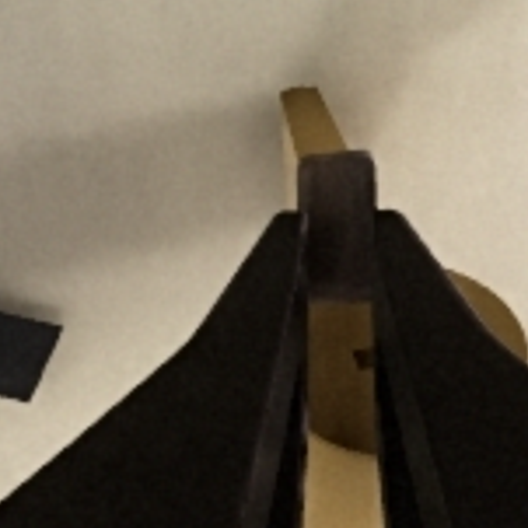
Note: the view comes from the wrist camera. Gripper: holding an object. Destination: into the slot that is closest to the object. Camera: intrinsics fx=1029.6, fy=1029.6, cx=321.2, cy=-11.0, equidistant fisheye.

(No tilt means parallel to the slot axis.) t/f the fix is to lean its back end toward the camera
true
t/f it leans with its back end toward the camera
false
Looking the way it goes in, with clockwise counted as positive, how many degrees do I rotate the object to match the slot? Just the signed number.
-12
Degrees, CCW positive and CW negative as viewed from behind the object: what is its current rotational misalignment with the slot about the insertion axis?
-12°
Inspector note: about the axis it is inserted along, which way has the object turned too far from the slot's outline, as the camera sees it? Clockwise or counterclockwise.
clockwise
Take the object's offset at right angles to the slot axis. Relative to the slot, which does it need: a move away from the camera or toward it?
away
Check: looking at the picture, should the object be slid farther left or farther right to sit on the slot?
Farther right
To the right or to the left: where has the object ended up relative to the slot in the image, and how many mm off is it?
To the left, 7 mm
